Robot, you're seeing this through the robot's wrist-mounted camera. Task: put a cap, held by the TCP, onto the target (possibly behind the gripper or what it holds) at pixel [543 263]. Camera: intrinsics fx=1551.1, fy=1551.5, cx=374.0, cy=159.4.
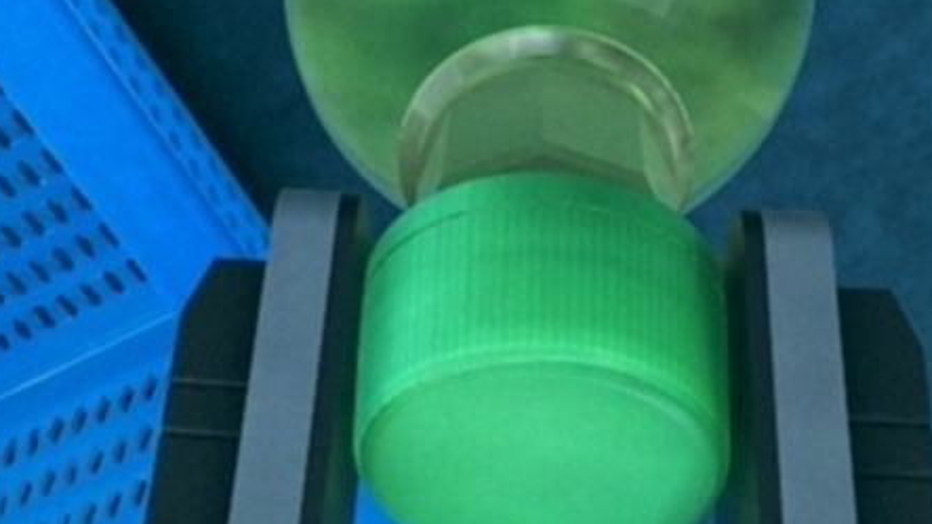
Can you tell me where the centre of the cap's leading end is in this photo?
[542, 295]

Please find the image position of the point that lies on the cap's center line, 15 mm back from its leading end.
[539, 440]

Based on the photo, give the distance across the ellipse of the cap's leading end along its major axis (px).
359 px

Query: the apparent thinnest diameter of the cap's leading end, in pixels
233 px

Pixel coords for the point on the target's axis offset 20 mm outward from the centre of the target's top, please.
[543, 397]

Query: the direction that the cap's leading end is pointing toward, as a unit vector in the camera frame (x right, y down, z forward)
[0.09, -0.70, 0.71]

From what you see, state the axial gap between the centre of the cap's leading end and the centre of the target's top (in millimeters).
9.5 mm

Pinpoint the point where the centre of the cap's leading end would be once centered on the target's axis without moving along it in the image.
[543, 323]

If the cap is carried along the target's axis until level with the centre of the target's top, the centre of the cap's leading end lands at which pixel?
[542, 237]

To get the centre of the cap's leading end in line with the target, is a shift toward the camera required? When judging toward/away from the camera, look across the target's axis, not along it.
no

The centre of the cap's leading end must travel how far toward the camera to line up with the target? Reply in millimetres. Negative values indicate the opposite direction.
-2.9

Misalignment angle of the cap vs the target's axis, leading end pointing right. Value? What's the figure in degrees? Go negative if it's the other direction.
1

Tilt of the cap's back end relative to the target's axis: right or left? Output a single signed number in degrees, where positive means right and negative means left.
-1

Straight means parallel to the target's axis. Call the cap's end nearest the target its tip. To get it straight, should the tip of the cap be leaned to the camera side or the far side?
Lean it 15° to the far side.

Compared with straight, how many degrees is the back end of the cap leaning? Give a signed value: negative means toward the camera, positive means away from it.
+15°

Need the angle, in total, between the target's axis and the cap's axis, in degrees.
15°
